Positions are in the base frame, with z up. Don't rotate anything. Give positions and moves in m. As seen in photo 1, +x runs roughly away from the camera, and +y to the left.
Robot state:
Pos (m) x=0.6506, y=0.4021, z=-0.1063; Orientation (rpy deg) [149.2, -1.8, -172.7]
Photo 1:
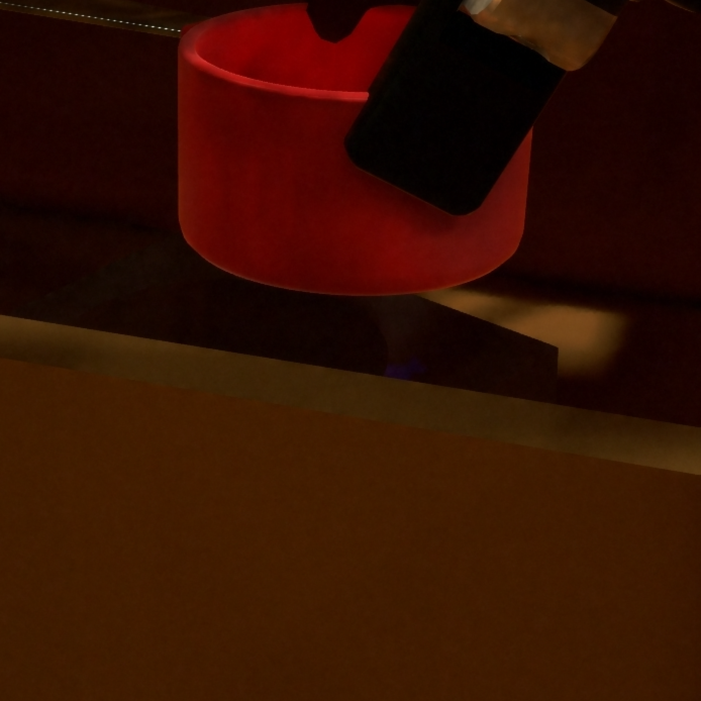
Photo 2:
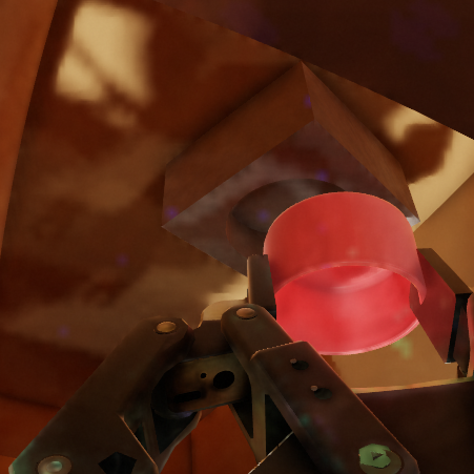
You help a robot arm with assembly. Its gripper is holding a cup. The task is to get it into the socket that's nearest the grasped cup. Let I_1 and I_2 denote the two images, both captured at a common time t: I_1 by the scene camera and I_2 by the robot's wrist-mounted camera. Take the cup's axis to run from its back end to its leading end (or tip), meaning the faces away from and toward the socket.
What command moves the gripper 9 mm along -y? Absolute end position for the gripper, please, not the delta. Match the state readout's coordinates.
x=0.6506, y=0.3931, z=-0.1063

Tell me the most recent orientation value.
[149.2, -1.8, -172.7]
